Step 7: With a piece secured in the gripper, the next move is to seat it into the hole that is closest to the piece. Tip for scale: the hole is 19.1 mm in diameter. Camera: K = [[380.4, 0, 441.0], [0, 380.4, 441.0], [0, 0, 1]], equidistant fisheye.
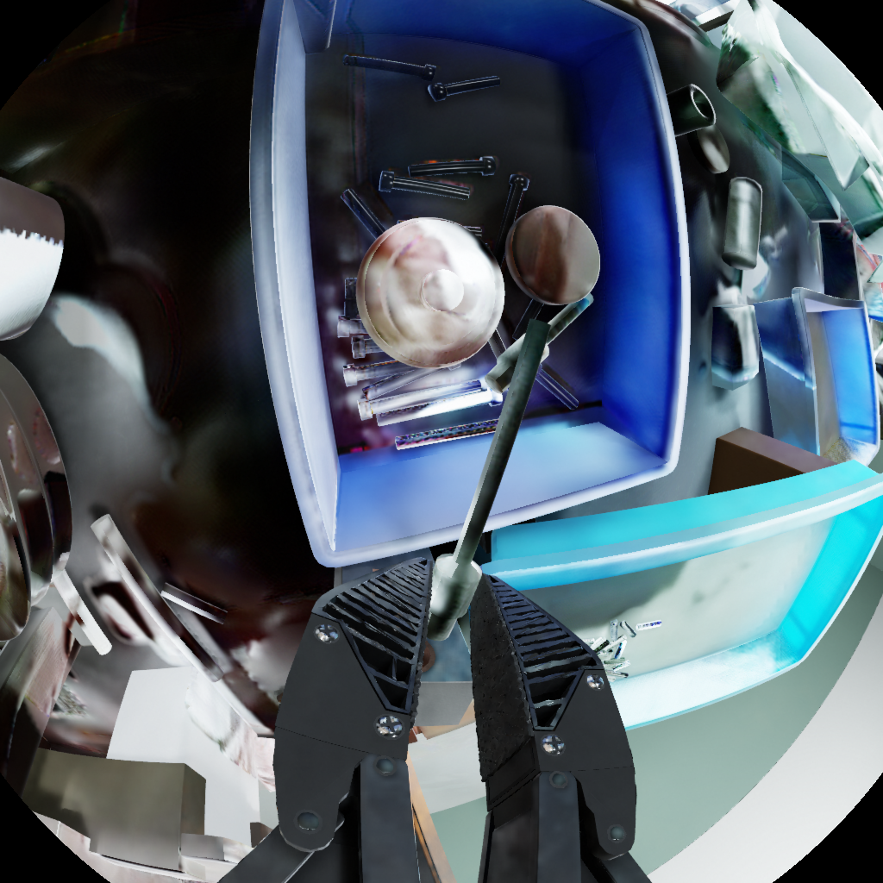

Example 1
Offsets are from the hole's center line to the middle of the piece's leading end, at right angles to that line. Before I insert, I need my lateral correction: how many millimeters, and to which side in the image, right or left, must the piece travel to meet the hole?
8 mm, left

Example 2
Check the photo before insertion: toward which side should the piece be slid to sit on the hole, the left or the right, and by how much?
The left, 8 mm

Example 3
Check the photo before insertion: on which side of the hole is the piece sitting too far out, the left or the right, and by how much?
The right, 8 mm

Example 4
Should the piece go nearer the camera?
Yes

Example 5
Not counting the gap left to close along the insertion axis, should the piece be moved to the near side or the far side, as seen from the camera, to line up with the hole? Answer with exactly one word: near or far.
near

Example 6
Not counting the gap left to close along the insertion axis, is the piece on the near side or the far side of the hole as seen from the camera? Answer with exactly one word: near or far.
far

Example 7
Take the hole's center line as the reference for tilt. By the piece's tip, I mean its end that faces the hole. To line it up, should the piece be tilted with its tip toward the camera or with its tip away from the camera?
Tilt it 2° with its tip toward the camera.

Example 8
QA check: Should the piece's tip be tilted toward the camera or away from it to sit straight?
The tip should be tilted 2° toward the camera.

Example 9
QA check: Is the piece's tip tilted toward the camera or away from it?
The tip is tilted 2° away from the camera.
